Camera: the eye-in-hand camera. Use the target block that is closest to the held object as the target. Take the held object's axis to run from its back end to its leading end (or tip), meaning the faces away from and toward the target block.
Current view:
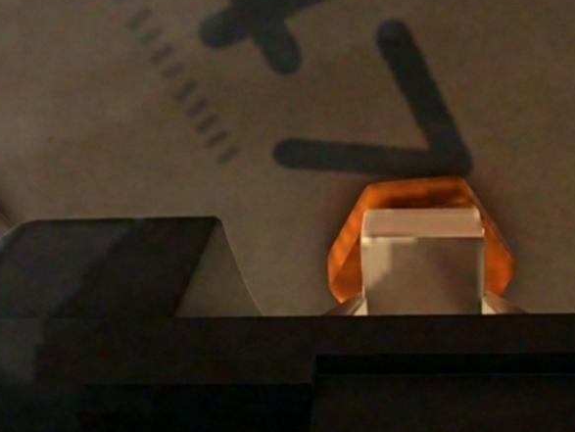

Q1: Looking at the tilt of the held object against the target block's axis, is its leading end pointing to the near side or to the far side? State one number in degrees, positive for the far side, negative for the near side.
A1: 8

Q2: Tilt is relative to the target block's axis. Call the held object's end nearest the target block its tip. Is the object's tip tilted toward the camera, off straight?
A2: No.

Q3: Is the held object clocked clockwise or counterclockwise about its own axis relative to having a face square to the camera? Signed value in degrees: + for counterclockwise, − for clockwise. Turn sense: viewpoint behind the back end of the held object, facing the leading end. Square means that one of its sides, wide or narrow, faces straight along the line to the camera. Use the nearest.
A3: -1

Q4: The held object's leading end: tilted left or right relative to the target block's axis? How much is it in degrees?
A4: 7° right

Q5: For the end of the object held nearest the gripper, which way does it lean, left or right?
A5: left
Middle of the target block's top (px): (424, 278)
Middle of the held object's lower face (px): (423, 307)
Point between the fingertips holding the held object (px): (418, 306)
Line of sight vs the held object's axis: 35°
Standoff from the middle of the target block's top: 11.2 mm
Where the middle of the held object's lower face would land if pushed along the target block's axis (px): (416, 279)
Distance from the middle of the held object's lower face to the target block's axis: 2.3 mm
